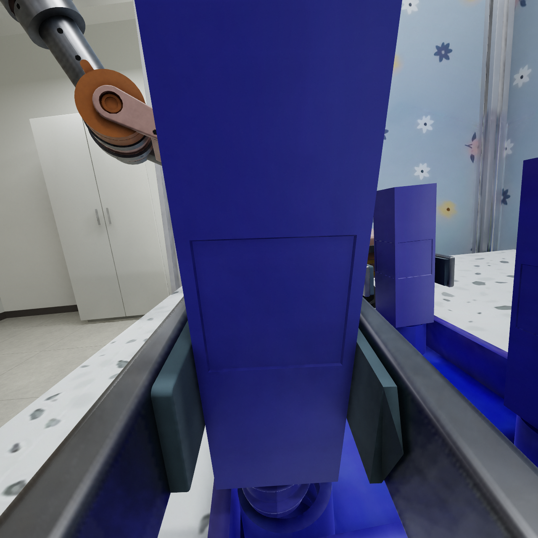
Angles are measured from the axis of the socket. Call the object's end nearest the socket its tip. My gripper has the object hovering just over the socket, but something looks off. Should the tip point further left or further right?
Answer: Further right.
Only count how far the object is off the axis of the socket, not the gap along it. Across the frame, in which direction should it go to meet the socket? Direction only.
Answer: right
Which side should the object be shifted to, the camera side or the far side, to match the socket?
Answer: The far side, 3.7 mm.
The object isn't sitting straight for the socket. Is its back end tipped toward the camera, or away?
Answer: Toward
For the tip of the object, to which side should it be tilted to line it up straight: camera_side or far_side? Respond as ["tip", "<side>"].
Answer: ["tip", "camera_side"]
